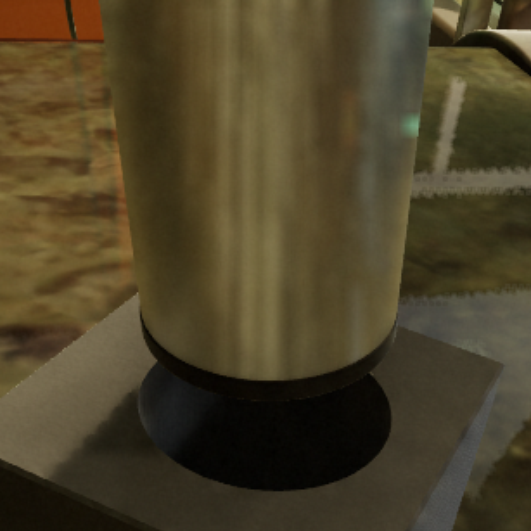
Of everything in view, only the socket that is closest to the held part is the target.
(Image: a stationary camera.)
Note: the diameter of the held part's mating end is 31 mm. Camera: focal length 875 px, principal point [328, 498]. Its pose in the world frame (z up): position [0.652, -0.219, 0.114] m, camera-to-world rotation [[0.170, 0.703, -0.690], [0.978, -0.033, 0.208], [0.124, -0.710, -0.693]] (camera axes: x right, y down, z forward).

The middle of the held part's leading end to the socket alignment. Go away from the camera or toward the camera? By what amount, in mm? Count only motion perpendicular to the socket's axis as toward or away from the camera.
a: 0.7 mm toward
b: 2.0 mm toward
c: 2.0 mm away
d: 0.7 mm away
b
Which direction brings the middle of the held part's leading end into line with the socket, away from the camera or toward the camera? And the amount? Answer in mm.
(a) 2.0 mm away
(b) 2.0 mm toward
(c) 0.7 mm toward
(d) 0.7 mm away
b
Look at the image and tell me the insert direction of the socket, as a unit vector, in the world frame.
[0.00, 0.00, -1.00]
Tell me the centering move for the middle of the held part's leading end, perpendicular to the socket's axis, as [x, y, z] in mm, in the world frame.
[2.1, 0.2, 0.0]
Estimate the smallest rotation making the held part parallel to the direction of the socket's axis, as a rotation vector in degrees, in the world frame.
[-5, -2, 0]
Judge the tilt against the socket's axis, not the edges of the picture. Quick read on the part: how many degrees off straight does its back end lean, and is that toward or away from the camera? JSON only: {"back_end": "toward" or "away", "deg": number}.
{"back_end": "toward", "deg": 3}
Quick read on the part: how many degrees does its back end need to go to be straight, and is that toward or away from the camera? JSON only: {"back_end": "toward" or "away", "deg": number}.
{"back_end": "away", "deg": 3}
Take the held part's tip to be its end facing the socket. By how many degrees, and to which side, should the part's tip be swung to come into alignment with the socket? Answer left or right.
5 degrees, left
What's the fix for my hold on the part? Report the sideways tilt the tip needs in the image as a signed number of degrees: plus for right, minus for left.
-5°
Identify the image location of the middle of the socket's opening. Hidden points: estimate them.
[267, 403]
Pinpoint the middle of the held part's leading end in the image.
[270, 319]
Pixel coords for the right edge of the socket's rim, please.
[391, 415]
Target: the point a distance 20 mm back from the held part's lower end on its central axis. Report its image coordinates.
[268, 163]
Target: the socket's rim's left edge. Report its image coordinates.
[139, 390]
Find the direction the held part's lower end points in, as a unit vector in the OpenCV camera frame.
[-0.04, 0.68, 0.73]
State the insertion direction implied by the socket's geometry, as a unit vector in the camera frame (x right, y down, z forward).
[-0.12, 0.71, 0.69]
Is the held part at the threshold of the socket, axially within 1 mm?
no
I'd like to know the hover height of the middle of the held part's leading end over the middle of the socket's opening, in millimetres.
11.3
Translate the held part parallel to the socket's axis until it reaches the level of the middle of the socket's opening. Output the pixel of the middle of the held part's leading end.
[263, 392]
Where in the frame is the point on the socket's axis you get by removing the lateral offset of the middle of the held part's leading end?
[274, 329]
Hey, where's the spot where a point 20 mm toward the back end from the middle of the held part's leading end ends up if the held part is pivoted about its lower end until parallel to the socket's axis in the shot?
[284, 160]
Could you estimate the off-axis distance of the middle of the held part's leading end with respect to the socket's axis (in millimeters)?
2.1
